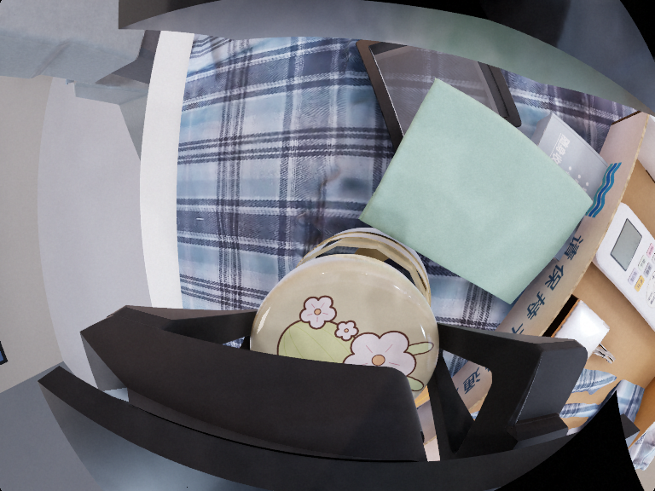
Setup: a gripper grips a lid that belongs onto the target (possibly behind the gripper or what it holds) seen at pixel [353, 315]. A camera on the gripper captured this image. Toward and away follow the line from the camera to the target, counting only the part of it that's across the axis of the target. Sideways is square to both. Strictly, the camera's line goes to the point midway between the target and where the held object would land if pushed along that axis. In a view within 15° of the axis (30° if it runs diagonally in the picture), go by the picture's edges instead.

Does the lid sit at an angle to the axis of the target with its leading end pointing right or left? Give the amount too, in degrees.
11° left
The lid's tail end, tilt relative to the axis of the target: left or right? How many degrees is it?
11° right
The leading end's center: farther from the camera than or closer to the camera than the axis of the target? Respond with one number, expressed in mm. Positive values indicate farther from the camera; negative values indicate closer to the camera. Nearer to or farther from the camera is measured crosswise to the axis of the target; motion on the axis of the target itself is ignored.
6
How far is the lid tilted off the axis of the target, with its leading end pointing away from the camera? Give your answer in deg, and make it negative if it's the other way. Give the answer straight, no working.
9
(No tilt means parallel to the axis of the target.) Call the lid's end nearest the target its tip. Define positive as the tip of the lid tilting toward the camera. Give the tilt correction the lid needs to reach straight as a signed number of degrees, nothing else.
9
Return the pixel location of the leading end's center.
(344, 339)
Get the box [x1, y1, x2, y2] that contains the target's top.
[286, 242, 427, 375]
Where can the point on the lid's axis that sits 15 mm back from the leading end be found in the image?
(344, 356)
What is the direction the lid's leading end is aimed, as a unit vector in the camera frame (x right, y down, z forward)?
[0.06, -0.11, 0.99]
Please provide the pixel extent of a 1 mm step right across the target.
2.2
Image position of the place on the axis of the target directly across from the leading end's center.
(346, 327)
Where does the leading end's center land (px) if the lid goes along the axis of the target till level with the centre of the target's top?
(351, 326)
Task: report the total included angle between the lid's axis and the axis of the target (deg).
14
